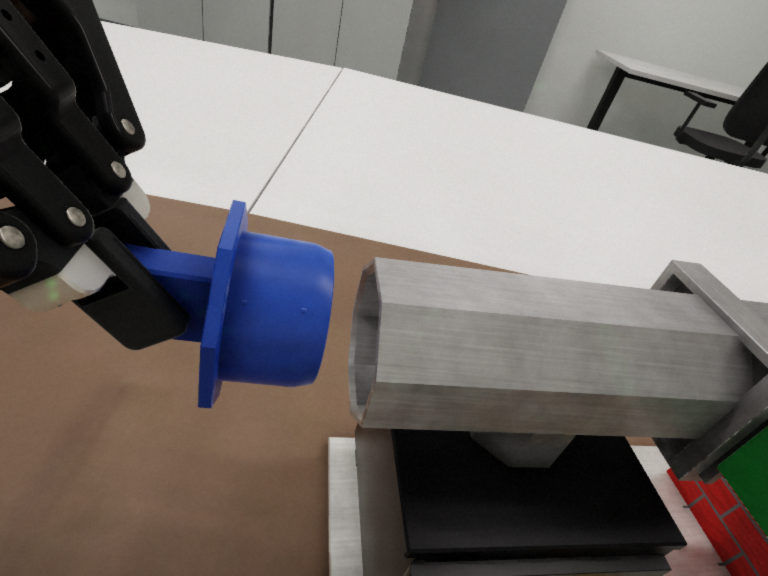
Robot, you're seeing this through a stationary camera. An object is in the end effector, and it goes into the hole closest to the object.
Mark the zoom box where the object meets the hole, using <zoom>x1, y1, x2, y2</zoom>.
<zoom>40, 80, 430, 470</zoom>
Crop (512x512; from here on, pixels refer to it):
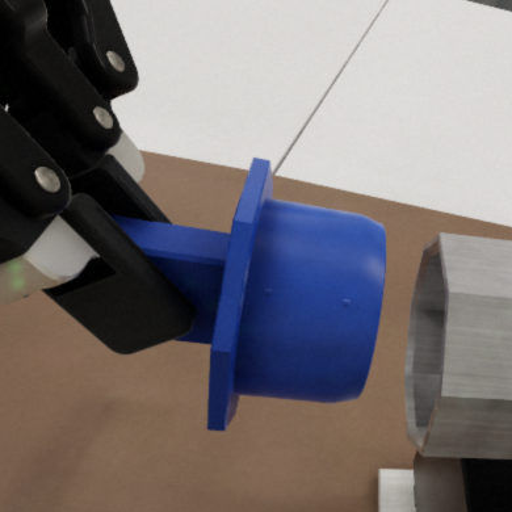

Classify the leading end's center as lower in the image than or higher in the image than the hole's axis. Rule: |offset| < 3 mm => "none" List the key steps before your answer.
Leading end at (368, 310), hole at (422, 341)
Gap along the axis ≈ 16.5 mm
Pushed straight in, it lands at (430, 315)
Its miss has a component of 25.9 px up in the image
Scale that way ≈ 3.68 px/mm
Offset = 25.9 / 3.68 = 7.0 mm
=> Higher

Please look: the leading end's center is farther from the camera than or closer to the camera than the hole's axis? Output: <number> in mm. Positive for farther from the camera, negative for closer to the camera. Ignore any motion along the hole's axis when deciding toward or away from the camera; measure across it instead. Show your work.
Leading end at (368, 310), hole at (422, 341)
Gap along the axis ≈ 16.5 mm
Pushed straight in, it lands at (430, 315)
Its miss has a component of 5.8 px closer to the camera
Scale that way ≈ 0.65 px/mm
Offset = 5.8 / 0.65 = 8.9 mm
=> -8.9

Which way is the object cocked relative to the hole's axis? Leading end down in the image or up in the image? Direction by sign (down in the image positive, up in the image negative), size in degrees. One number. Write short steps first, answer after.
Leading end at (368, 310)
30 mm back along its center line: (247, 294)
If it were straight, that would be at (247, 300)
The difference has a component of 5.8 px up in the image
At about 4.04 px/mm, that's 5.8 / 4.04 = 1.4 mm
Its back end leans asin(1.4 / 30) = 3° that way, so its leading end points down in the image
=> 3

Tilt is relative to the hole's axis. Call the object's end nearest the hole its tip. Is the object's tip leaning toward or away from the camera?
It's leaning away from the camera.

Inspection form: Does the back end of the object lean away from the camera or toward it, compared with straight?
The back end leans 3° toward the camera.
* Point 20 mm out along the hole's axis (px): (350, 335)
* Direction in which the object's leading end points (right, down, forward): [0.96, 0.15, 0.25]
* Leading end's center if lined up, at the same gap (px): (363, 336)
